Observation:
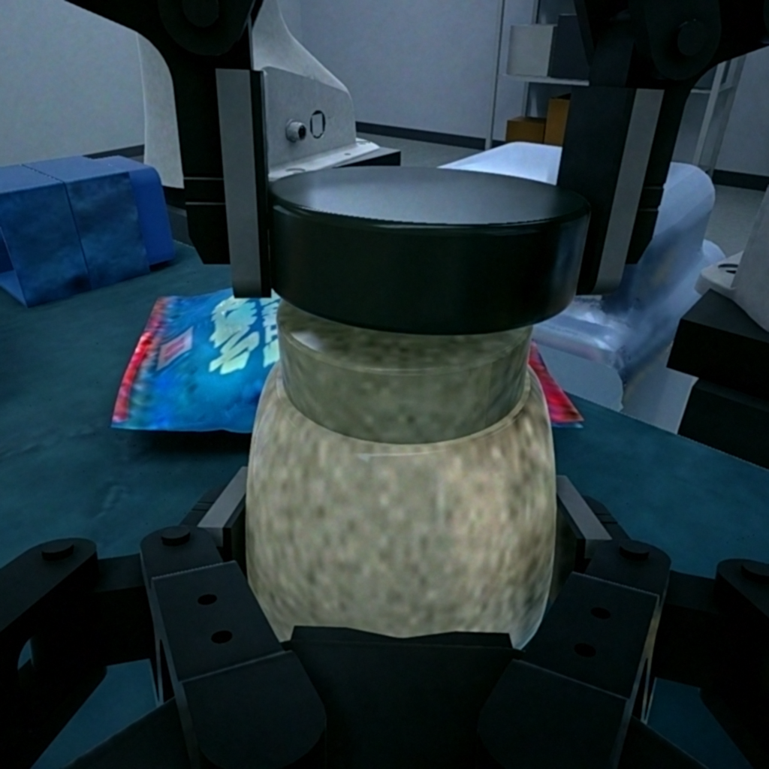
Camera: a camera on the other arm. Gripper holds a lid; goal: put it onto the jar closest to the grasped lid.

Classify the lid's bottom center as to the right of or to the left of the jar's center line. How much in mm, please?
Right, 3.1 mm
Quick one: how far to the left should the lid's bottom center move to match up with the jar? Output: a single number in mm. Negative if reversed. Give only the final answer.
+3.1
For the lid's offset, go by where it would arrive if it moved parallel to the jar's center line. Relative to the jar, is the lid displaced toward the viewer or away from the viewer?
Toward the viewer
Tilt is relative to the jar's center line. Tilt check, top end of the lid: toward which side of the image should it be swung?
Left
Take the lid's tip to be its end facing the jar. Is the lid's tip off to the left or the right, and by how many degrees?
The left, 2°
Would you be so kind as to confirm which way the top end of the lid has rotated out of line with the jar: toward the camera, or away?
Away
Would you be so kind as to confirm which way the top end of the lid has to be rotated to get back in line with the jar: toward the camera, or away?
Toward
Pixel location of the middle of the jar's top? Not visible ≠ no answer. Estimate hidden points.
[404, 304]
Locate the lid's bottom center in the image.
[419, 279]
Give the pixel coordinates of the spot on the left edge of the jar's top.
[276, 302]
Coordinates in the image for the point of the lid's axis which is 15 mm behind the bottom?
[424, 203]
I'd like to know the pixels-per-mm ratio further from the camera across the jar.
2.0
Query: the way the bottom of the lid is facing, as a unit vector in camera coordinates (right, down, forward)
[-0.04, 0.89, 0.46]
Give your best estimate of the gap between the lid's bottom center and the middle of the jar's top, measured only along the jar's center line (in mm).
7.4 mm
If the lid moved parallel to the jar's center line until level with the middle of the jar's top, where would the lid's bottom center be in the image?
[418, 312]
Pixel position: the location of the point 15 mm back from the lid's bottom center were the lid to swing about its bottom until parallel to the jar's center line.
[422, 205]
